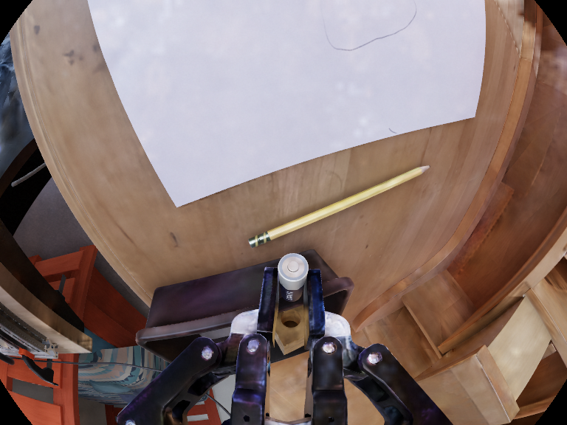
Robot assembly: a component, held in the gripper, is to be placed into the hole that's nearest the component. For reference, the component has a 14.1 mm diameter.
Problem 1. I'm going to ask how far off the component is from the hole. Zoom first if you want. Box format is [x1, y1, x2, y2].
[230, 220, 360, 350]
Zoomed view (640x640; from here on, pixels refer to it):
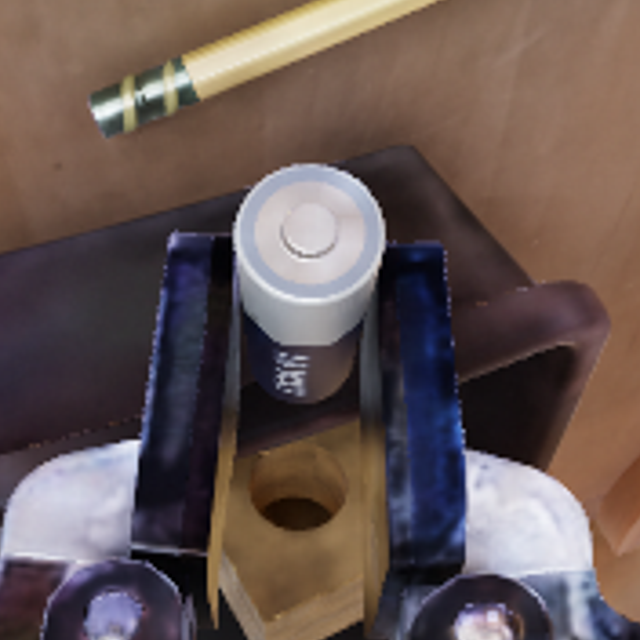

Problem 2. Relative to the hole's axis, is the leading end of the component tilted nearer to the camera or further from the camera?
Further

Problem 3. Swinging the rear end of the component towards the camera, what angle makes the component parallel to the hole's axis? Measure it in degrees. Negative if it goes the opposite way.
-16

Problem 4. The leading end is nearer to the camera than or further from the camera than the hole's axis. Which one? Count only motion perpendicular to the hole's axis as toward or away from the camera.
Further

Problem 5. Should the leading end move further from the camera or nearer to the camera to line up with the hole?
Nearer
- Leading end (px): [300, 353]
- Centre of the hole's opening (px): [298, 486]
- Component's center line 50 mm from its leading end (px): [310, 229]
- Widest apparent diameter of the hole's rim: 99 px
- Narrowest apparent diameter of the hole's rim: 88 px
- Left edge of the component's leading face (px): [248, 350]
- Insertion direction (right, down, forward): [0.00, 0.76, 0.66]
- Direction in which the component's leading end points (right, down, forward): [0.01, 0.55, 0.83]
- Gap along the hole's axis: 28.8 mm
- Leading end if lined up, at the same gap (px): [304, 404]
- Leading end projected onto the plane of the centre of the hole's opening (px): [295, 441]
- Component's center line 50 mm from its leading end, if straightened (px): [313, 107]
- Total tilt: 16°
